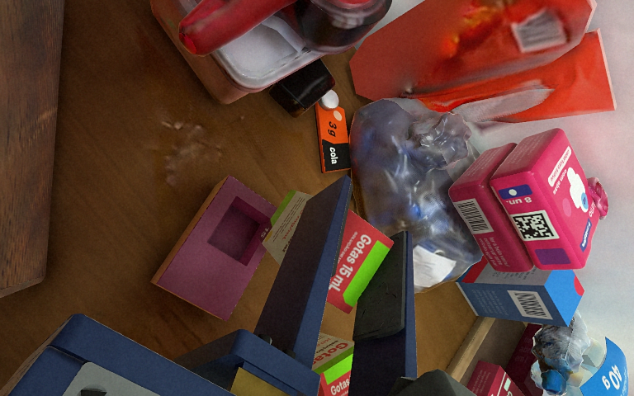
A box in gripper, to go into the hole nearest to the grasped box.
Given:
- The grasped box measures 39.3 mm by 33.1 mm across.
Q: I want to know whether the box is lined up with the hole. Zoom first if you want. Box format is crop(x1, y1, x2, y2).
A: crop(140, 90, 440, 390)
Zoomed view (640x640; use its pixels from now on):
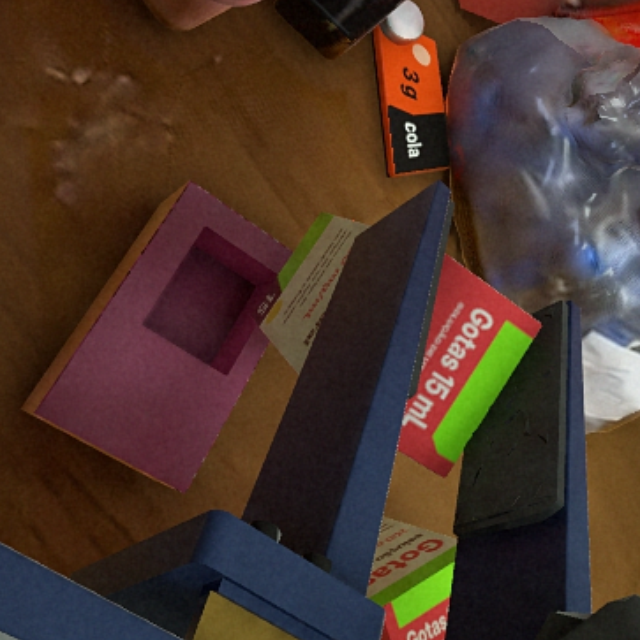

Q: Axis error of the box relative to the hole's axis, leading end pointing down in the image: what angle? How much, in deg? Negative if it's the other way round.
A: -13

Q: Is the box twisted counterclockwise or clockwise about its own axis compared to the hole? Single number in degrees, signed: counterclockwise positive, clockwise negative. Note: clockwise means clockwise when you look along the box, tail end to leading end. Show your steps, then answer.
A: Across its leading end, its midline runs from (292,343) to (362,239)
Matched to the hole, that would run from (292,343) to (363,240)
So it's rolled about 1° counterclockwise
So: 1

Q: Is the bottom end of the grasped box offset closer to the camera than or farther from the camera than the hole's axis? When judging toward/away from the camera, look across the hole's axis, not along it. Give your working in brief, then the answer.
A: Leading end at (327,291), hole at (215,300)
Gap along the axis ≈ 37.6 mm
Pushed straight in, it lands at (282,301)
Its miss has a component of 63.6 px farther from the camera
Scale that way ≈ 2.72 px/mm
Offset = 63.6 / 2.72 = 23.4 mm
So: Farther

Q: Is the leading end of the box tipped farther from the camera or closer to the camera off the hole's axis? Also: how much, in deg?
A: 14° farther

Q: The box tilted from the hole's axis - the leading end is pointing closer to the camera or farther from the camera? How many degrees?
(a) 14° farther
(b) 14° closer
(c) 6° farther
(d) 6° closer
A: a

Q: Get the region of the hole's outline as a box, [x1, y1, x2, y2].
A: [141, 225, 283, 376]

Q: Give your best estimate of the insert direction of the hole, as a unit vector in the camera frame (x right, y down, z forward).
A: [-0.49, 0.17, 0.85]

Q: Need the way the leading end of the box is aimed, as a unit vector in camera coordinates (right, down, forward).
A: [-0.32, -0.10, 0.94]
